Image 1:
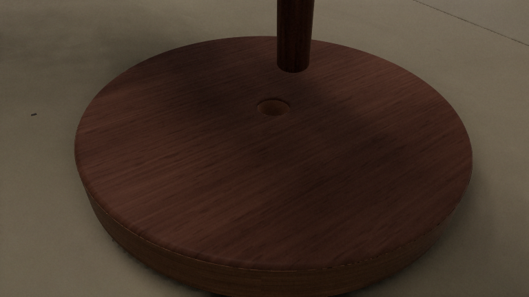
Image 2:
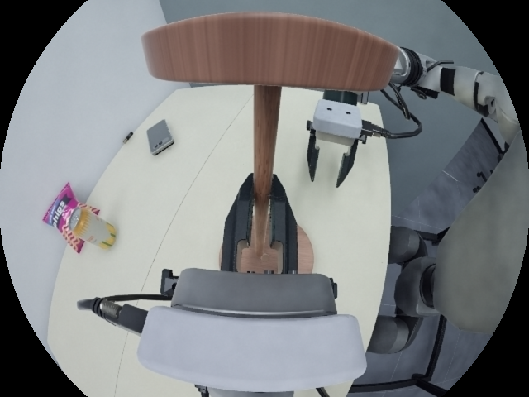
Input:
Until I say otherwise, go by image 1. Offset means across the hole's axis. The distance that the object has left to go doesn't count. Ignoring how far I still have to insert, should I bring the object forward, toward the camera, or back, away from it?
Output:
I should bring it forward.
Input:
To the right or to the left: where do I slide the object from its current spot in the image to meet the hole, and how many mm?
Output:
To the left, 6.4 mm
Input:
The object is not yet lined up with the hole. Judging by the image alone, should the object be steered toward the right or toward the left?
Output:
Toward the left
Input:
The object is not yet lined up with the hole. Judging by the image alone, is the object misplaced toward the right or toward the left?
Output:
Toward the right
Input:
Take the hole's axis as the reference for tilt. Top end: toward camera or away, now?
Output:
toward
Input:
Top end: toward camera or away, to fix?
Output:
away
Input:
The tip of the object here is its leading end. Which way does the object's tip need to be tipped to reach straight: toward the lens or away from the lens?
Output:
Toward the lens, by 10°.
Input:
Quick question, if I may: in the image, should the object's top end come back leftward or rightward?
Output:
It should come back 2° rightward.
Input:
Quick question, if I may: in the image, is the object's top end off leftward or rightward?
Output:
It is off 2° leftward.
